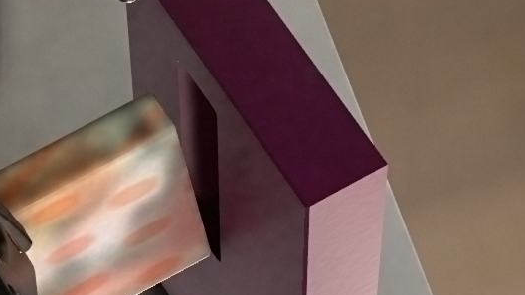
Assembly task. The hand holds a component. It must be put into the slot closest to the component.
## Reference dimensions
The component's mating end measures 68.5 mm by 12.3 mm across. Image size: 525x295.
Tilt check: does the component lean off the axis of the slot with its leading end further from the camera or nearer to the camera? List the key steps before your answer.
If it were straight, the component would be seen about 77° from end-on
It's seen about 83° from end-on
Its rear end leans 83 - 77 = 6° further from the camera, so its leading end points nearer to the camera
Answer: nearer

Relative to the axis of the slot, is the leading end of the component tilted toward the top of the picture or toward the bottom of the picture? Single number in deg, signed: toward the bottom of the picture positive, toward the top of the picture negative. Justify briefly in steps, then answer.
Leading end at (183, 175)
30 mm back along its center line: (71, 238)
If it were straight, that would be at (71, 234)
The difference has a component of 3.4 px toward the bottom of the picture
At about 4.31 px/mm, that's 3.4 / 4.31 = 0.8 mm
Its rear end leans asin(0.8 / 30) = 2° that way, so its leading end points toward the top of the picture
Answer: -2
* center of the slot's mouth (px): (199, 165)
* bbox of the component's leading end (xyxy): [150, 87, 213, 255]
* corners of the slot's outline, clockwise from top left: (177, 57), (216, 113), (220, 265), (184, 212)
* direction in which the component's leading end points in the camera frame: [0.85, -0.49, 0.17]
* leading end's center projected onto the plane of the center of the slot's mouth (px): (200, 166)
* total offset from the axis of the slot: 0.3 mm
